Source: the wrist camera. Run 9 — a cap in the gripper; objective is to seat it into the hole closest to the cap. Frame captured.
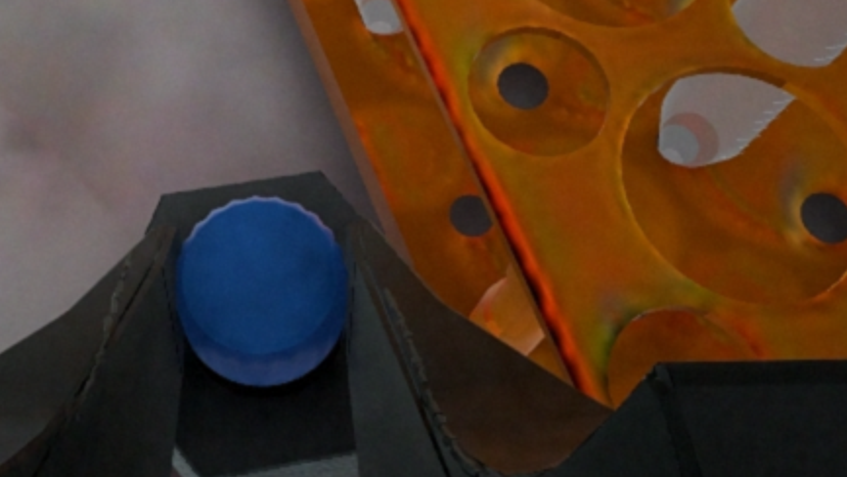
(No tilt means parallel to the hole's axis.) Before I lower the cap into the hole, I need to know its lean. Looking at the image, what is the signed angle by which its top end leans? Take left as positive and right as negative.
3°
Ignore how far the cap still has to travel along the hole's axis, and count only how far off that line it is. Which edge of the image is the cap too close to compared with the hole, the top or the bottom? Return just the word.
bottom
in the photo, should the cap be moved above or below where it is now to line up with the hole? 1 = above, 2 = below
1
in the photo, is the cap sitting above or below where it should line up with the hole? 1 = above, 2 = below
2
